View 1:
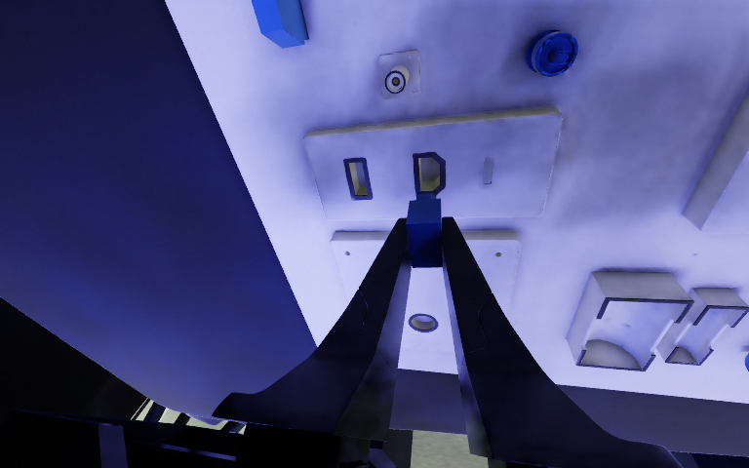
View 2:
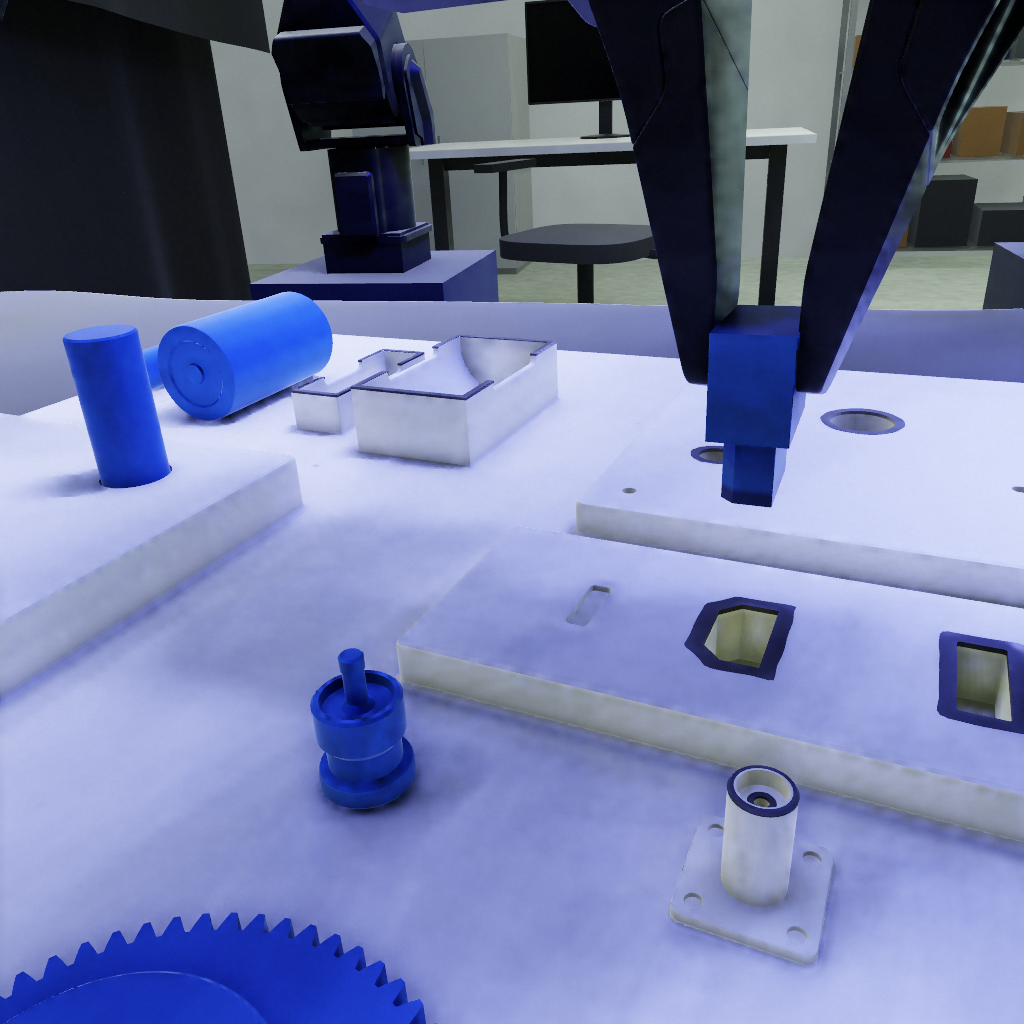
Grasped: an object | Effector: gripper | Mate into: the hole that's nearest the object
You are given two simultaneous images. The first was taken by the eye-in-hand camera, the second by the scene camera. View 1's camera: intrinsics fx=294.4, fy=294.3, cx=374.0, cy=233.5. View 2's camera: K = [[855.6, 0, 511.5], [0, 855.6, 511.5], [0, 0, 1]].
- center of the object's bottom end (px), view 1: (427, 207)
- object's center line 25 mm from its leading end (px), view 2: (763, 330)
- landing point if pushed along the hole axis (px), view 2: (742, 623)
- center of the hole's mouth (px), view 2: (739, 632)
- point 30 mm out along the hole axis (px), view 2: (752, 470)
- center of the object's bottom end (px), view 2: (753, 485)
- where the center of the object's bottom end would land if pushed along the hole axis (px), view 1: (430, 180)
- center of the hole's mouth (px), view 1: (429, 175)
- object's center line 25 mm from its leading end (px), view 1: (425, 244)
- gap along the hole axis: 26 mm

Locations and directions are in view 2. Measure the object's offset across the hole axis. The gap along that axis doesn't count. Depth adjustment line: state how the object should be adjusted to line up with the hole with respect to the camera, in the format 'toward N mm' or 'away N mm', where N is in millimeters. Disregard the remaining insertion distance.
toward 3 mm

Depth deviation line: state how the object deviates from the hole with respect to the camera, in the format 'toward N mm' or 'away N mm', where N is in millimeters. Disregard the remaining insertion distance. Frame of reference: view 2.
away 3 mm
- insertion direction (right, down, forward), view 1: [0.19, -0.59, 0.78]

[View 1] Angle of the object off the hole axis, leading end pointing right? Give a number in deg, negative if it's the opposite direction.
-1

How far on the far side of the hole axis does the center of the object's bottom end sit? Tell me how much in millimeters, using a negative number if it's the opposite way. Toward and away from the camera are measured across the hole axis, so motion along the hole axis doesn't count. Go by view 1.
+3

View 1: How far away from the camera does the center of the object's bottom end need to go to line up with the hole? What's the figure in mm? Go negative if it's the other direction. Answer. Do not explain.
-3
